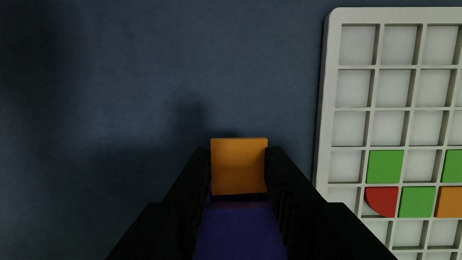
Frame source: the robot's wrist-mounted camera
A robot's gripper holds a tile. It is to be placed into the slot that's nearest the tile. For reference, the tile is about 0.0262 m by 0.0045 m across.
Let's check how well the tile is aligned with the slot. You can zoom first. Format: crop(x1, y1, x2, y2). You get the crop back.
crop(150, 110, 290, 250)
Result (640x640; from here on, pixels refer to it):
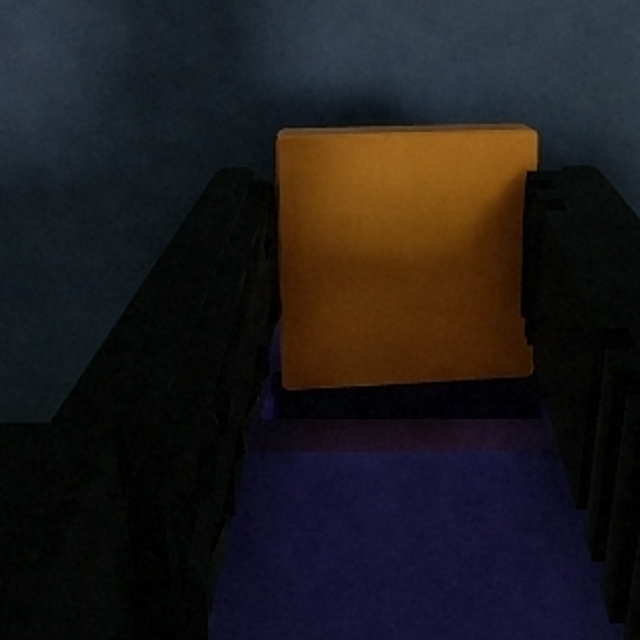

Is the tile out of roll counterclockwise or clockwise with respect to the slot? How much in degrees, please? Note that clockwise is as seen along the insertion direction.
counterclockwise, 5.3°

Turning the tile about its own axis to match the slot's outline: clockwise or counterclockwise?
clockwise

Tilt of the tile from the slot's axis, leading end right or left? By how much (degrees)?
right, 0.2°

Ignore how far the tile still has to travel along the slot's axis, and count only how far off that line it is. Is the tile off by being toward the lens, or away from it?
Toward the lens, 1.8 mm.

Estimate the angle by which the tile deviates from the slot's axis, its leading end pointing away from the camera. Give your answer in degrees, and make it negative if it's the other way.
-0.7

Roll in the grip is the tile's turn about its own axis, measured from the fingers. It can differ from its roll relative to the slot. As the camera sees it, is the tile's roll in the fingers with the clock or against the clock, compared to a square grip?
against the clock
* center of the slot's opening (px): x=409, y=393
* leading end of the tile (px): x=406, y=373
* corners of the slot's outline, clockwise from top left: x=272, y=371, x=540, y=370, x=562, y=418, x=260, y=419
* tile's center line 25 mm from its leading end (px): x=406, y=140
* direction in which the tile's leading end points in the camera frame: [0.01, 0.99, 0.12]
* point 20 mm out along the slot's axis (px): x=409, y=215
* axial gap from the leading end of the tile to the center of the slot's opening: 3.3 mm
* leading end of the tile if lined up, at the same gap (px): x=409, y=364
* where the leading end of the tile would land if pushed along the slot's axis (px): x=406, y=402
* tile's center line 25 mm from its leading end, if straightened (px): x=407, y=141
